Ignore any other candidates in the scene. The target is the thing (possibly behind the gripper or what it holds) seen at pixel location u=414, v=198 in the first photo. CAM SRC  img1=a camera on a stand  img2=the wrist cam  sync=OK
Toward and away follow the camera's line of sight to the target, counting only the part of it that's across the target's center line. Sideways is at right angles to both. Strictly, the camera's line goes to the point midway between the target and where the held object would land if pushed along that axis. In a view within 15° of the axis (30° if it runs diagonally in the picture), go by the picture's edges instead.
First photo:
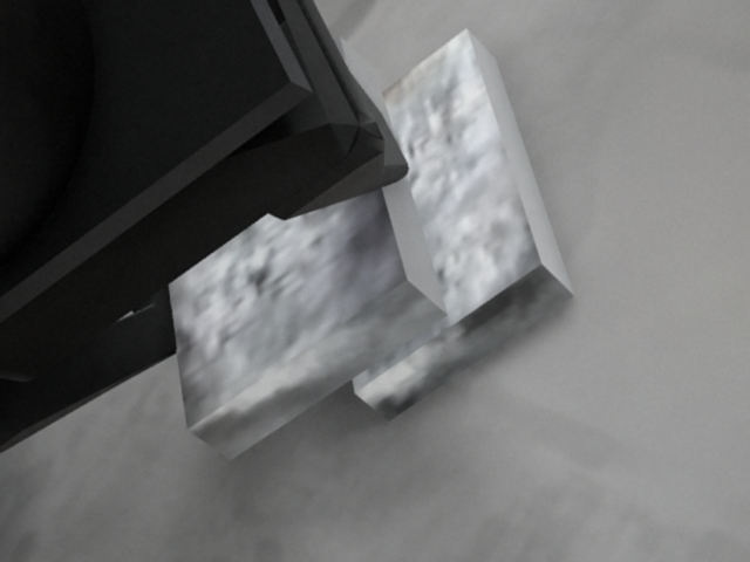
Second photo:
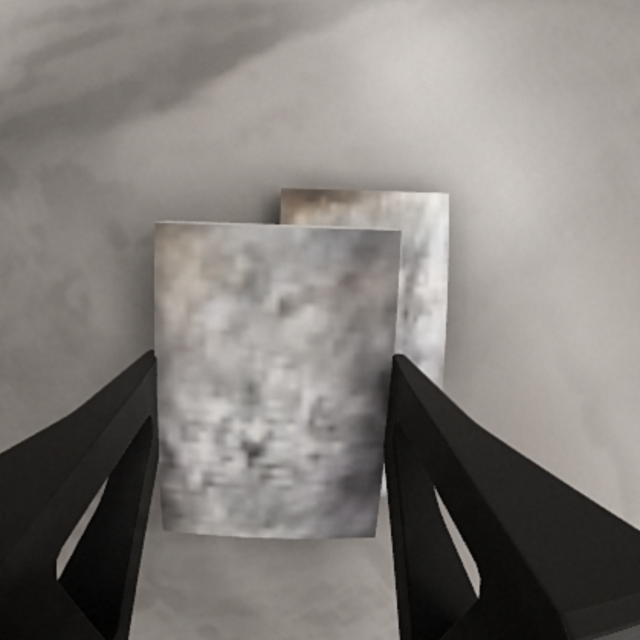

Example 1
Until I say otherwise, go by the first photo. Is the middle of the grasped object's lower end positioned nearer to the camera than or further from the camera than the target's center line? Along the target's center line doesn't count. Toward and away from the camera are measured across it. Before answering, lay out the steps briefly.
The first photo: leading end at x=306, y=255, target at x=414, y=198
The second photo: leading end at x=273, y=381, target at x=362, y=352
Let g be the gap along the axis, d the offset away from the first photo's camera, and s the offset downward in the first photo
s ≈ 22.4 mm
In the first photo it looks 7.4 mm out along the axis: 0.85 g + 0.53 d - 0.02 s = 7.4
In the second photo it looks -6.8 mm out along the axis: 0.24 g - 0.93 d - 0.28 s = -6.8
Solving: g = 7.6 mm, d = 2.5 mm
Final answer: further
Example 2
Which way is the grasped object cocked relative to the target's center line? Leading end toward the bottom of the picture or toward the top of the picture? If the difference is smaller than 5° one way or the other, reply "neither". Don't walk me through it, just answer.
neither
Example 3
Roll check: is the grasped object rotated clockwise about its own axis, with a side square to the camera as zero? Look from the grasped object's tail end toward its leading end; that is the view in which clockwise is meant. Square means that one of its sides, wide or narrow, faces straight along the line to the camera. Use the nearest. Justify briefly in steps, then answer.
Across its leading end, its midline runs from x=208, y=324 to x=409, y=183
Square to the camera, that would run from x=223, y=354 to x=390, y=156
So it's rolled about 24° clockwise
Final answer: yes
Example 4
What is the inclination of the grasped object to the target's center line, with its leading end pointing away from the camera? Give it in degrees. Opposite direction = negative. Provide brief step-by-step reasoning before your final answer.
If it were straight, the grasped object would be seen about 59° from end-on
It's seen about 54° from end-on
Its tail end leans 59 - 54 = 5° nearer to the camera, so its leading end points further from the camera
Final answer: +5
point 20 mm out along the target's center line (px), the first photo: x=349, y=136
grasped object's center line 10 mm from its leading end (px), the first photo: x=274, y=228
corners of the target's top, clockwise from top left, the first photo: x=309, y=145, x=467, y=26, x=543, y=263, x=353, y=395
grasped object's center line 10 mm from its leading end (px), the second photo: x=272, y=396
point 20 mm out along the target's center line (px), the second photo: x=375, y=369
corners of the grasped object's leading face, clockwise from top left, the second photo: x=167, y=220, x=389, y=228, x=367, y=511, x=172, y=504
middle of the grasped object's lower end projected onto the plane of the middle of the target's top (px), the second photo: x=274, y=373
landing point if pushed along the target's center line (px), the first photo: x=332, y=278
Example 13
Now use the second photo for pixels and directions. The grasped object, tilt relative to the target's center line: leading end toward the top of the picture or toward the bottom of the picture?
up
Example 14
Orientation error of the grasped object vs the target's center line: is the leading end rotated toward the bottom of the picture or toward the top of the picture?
up
